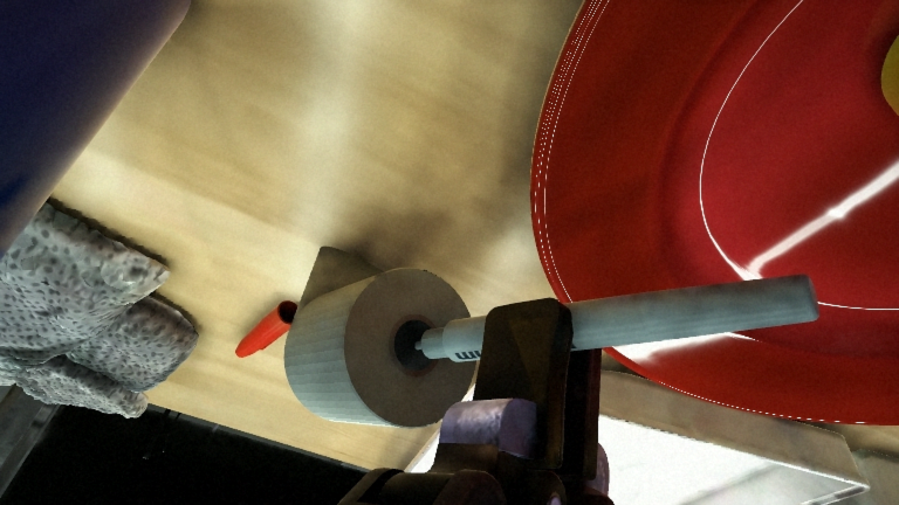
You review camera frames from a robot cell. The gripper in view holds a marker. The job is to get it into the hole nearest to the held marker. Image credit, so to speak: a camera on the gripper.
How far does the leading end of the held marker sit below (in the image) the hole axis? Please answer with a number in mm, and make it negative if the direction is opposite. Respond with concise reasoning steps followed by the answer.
Leading end at [415, 345], hole at [416, 344]
Gap along the axis ≈ 1.2 mm
Pushed straight in, it lands at [413, 346]
Its miss has a component of 0.9 px down in the image
Scale that way ≈ 3.26 px/mm
Offset = 0.9 / 3.26 = 0.3 mm
Answer: 0.3
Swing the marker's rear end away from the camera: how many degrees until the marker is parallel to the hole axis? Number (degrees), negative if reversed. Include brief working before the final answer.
If it were straight, the marker would be seen about 33° from end-on
It's seen about 45° from end-on
Its rear end leans 45 - 33 = 12° away from the camera, so its leading end points towards the camera
Answer: -12
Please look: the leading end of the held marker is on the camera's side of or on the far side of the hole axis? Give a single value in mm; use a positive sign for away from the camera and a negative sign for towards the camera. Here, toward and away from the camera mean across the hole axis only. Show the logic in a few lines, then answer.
Leading end at [415, 345], hole at [416, 344]
Gap along the axis ≈ 1.2 mm
Pushed straight in, it lands at [413, 346]
Its miss has a component of 2.8 px towards the camera
Scale that way ≈ 2.73 px/mm
Offset = 2.8 / 2.73 = 1.0 mm
Answer: -1.0
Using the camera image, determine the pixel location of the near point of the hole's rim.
[394, 347]
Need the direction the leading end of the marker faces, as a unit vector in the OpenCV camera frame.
[-0.75, 0.20, 0.63]
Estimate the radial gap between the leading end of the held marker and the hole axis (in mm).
1.0 mm
